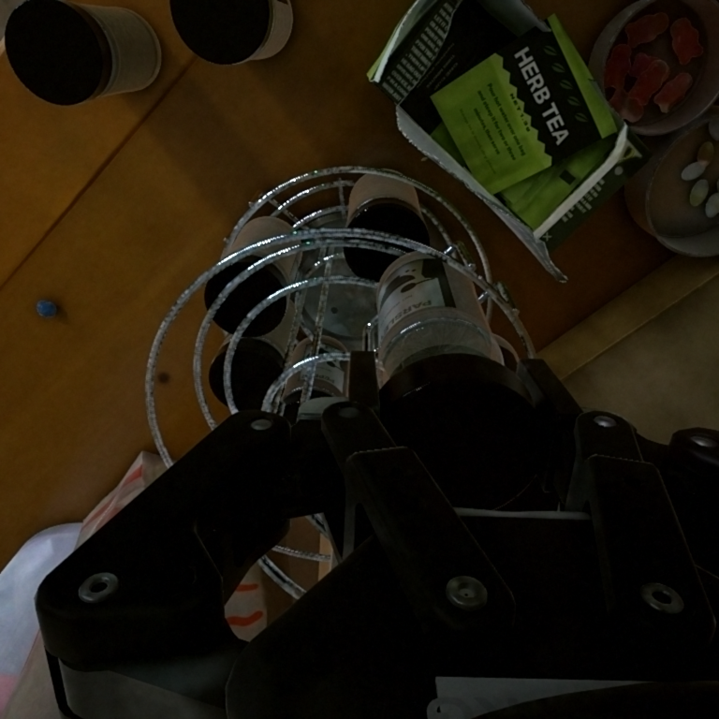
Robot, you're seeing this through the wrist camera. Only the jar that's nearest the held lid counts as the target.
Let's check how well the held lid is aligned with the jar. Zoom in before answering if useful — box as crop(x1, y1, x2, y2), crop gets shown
crop(270, 180, 620, 530)
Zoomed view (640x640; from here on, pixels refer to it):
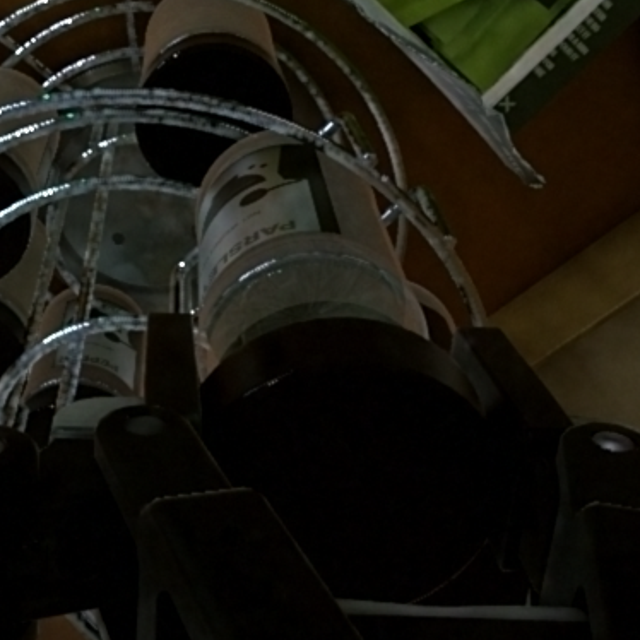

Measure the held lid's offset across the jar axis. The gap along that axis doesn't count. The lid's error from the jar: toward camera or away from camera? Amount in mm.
Toward camera, 11.4 mm.

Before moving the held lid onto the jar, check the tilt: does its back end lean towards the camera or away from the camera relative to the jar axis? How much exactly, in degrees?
away, 0.8 deg

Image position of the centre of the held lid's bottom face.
x=330, y=448

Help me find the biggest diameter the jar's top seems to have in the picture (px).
232 px

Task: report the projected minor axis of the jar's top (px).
197 px

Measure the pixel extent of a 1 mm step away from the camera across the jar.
4.5

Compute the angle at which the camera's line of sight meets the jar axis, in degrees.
31.1 deg

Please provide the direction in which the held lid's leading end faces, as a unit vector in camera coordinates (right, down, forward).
[0.02, -0.49, 0.87]

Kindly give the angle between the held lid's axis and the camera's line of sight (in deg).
36.7 deg

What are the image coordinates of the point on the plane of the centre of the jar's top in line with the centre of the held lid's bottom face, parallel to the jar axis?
x=302, y=307
